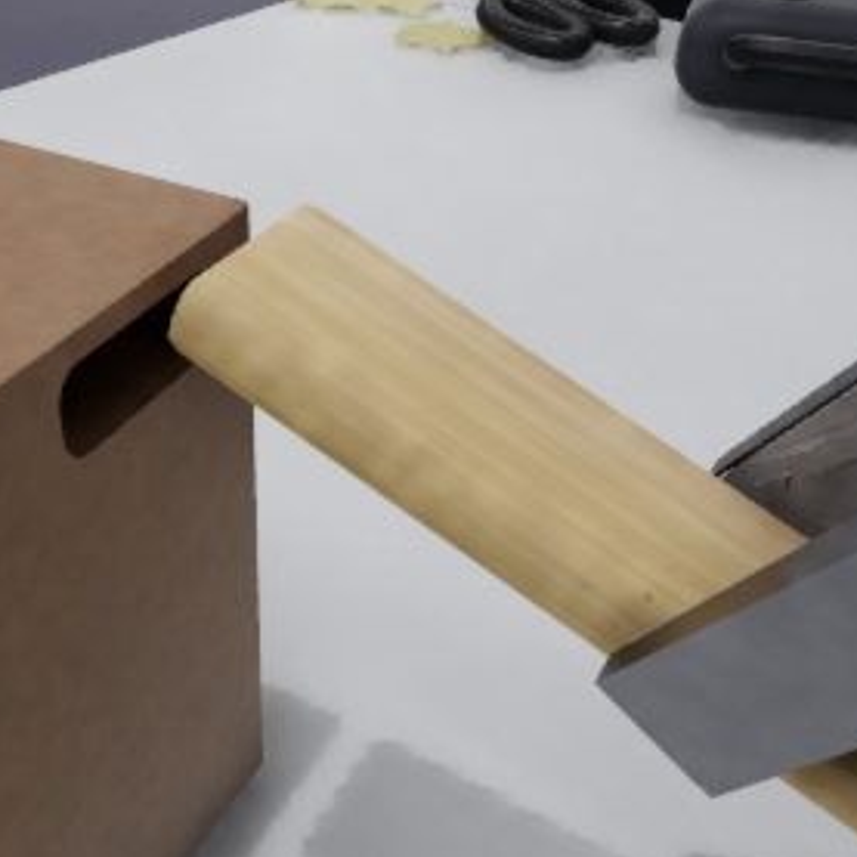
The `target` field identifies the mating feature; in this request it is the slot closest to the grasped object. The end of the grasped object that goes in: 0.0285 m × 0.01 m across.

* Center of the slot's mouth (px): (143, 360)
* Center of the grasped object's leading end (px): (237, 266)
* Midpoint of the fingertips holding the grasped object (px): (720, 607)
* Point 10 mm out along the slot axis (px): (216, 384)
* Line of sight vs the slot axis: 59°
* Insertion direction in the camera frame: [-0.87, -0.30, 0.38]
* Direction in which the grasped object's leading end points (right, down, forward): [-0.80, -0.58, 0.14]
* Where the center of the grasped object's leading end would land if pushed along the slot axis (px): (183, 251)
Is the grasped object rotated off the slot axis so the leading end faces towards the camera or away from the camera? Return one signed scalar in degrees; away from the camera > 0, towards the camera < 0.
-12
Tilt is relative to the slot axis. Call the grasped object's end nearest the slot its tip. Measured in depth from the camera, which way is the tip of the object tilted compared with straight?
Toward the camera
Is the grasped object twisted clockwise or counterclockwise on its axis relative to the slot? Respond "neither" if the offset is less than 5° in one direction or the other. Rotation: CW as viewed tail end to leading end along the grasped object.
neither
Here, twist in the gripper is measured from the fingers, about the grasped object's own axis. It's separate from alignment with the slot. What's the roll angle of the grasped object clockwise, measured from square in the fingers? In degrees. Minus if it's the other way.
2
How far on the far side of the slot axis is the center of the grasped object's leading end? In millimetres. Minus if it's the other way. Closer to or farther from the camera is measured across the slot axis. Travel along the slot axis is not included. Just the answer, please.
1.9
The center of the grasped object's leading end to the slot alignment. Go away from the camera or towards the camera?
Towards
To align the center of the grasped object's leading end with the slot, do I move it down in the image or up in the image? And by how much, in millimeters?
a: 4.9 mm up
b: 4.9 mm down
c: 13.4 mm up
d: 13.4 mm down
d
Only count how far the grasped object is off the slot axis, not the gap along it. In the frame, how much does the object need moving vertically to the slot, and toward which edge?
13.4 mm, toward the bottom edge
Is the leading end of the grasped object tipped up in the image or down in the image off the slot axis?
Up
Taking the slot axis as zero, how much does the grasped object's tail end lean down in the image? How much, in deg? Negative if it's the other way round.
18
